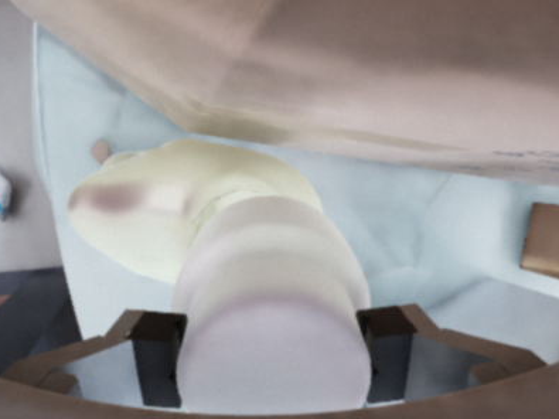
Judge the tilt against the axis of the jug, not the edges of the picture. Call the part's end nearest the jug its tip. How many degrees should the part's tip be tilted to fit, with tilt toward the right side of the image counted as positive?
-13°
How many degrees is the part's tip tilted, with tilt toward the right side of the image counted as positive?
13°
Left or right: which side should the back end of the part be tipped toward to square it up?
Right
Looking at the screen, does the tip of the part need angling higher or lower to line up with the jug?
Lower
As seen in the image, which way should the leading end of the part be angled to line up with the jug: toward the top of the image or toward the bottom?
bottom
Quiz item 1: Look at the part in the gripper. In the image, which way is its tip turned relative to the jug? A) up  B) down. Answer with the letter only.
A
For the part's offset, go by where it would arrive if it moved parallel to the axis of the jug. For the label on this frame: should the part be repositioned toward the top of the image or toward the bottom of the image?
Top
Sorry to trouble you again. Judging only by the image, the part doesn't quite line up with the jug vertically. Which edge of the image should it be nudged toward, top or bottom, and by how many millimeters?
Top, 1.0 mm
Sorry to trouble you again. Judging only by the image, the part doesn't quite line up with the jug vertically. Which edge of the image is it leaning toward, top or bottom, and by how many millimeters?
Bottom, 1.0 mm
